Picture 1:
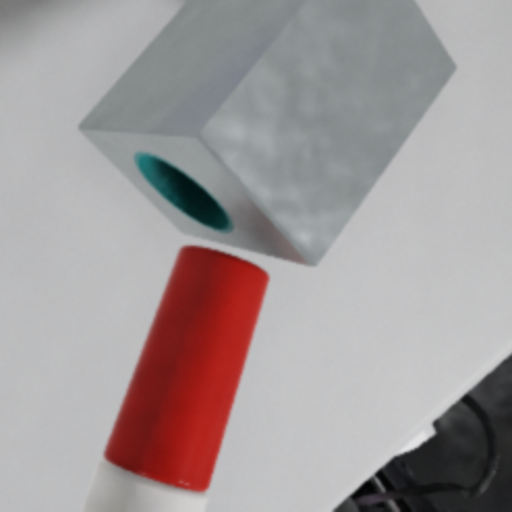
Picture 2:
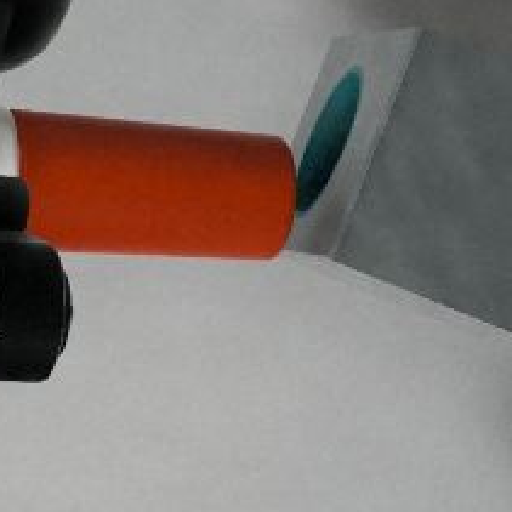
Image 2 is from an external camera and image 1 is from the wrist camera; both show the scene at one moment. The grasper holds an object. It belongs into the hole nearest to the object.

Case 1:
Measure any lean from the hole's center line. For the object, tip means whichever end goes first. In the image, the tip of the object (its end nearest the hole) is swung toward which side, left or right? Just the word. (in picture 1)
left
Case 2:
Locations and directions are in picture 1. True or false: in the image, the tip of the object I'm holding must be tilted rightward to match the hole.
True
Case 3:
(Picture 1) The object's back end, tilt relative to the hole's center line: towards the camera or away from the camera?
away
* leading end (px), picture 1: (225, 260)
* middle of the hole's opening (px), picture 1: (183, 193)
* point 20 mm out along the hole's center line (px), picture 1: (107, 287)
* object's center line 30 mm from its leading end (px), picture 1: (165, 442)
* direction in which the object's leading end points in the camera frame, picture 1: [0.30, -0.92, 0.23]
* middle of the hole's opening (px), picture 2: (326, 142)
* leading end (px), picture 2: (276, 198)
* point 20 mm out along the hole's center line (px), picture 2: (180, 82)
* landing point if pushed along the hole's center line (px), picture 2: (315, 214)
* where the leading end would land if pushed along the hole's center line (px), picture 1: (244, 235)
